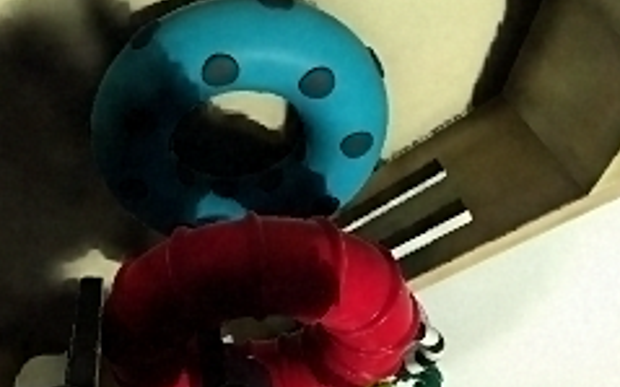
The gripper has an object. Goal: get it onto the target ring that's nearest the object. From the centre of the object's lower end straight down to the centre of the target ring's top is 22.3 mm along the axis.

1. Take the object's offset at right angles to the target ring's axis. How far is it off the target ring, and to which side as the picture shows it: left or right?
4 mm to the left

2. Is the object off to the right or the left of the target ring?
It's off to the left.

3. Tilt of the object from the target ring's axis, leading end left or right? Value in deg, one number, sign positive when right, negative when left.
1

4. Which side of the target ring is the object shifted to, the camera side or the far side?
The far side, 34 mm.

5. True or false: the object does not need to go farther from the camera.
True

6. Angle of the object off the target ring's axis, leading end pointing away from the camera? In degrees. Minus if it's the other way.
-1

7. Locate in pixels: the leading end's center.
[248, 292]

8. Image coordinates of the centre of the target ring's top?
[242, 170]

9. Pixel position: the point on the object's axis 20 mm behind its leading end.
[255, 348]

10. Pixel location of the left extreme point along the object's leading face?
[128, 306]

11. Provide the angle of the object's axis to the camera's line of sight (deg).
57 deg

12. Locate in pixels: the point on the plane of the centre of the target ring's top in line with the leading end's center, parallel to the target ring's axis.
[240, 240]

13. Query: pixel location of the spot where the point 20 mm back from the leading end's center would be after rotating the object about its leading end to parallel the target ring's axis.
[256, 347]

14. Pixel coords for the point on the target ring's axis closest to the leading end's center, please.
[250, 223]
